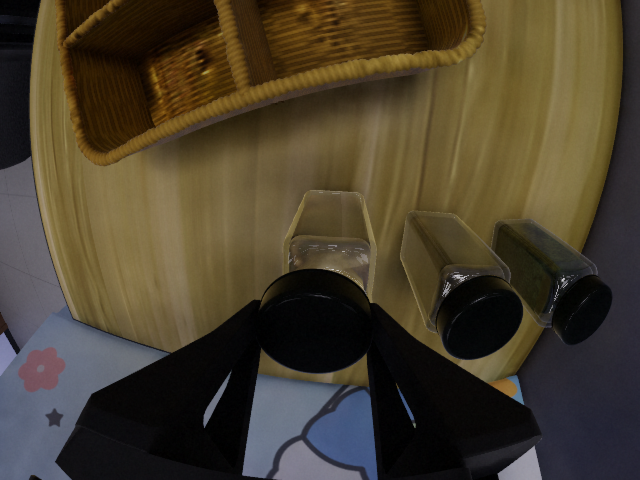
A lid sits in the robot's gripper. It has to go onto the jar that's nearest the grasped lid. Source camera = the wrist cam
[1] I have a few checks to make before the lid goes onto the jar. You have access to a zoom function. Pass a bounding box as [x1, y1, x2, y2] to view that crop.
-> [230, 210, 410, 390]
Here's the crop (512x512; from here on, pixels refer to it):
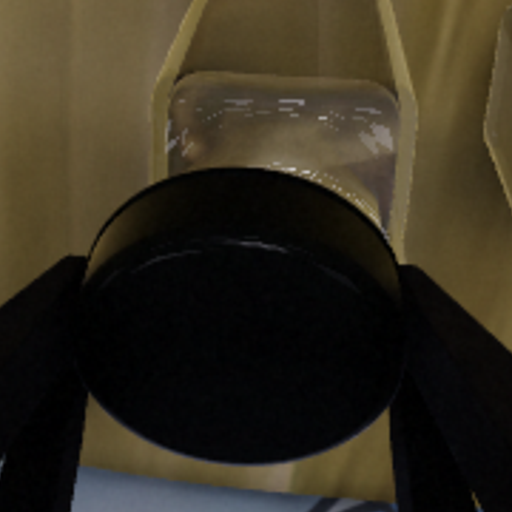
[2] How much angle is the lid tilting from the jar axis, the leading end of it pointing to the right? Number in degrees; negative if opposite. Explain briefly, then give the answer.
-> Leading end at [243, 299]
10 mm back along its center line: [237, 350]
If it were straight, that would be at [237, 348]
The difference has a component of 0.6 px to the right
At about 7.9 px/mm, that's 0.6 / 7.9 = 0.1 mm
Its tail end leans asin(0.1 / 10) = 1° that way, so its leading end points to the left
Answer: -1
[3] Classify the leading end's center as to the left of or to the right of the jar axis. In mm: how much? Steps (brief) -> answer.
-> Leading end at [243, 299], jar at [273, 277]
Gap along the axis ≈ 4.4 mm
Pushed straight on, it lands at [245, 280]
Its miss has a component of 27.2 px to the left
Scale that way ≈ 7.12 px/mm
Offset = 27.2 / 7.12 = 3.8 mm
Answer: Left, 3.8 mm
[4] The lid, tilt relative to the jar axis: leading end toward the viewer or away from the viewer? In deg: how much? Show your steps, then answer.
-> Leading end at [243, 299]
10 mm back along its center line: [237, 350]
If it were straight, that would be at [237, 348]
The difference has a component of 1.9 px away from the viewer
At about 5.68 px/mm, that's 1.9 / 5.68 = 0.3 mm
Its tail end leans asin(0.3 / 10) = 2° that way, so its leading end points toward the viewer
Answer: Toward, 2°
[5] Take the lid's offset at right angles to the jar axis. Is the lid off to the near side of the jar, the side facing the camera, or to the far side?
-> far
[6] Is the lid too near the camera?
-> No
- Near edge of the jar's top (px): [285, 161]
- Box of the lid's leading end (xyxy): [86, 164, 403, 404]
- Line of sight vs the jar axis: 38°
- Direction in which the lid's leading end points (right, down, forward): [0.06, -0.44, 0.90]
